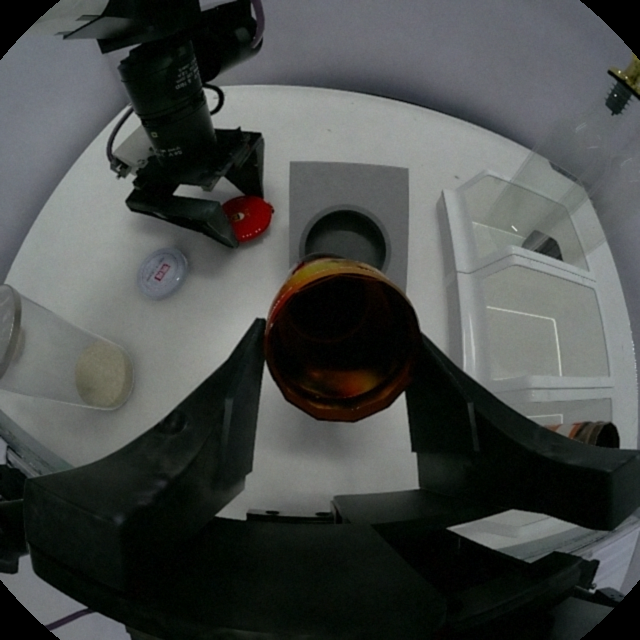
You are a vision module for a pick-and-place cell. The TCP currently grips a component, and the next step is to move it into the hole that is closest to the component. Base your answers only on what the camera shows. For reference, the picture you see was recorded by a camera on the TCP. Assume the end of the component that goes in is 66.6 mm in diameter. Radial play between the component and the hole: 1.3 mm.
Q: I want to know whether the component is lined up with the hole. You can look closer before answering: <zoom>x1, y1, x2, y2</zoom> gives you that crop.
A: <zoom>240, 190, 500, 450</zoom>
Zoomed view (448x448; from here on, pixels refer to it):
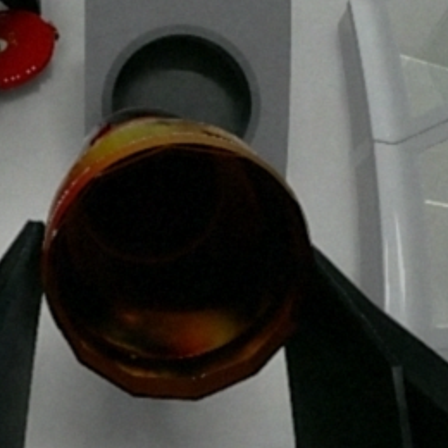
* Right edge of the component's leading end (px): (206, 173)
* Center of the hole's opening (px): (183, 104)
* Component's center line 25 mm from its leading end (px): (147, 183)

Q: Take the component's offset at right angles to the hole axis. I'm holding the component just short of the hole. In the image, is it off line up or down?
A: down

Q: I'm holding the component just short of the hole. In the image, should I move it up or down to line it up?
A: up
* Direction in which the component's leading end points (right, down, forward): [-0.05, -0.27, 0.96]
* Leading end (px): (143, 173)

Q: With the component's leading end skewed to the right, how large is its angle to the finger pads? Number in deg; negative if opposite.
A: -1
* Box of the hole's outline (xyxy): [111, 34, 251, 174]
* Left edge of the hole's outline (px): (111, 104)
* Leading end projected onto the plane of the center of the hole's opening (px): (143, 173)
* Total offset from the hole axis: 3.89 cm
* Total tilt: 1 deg
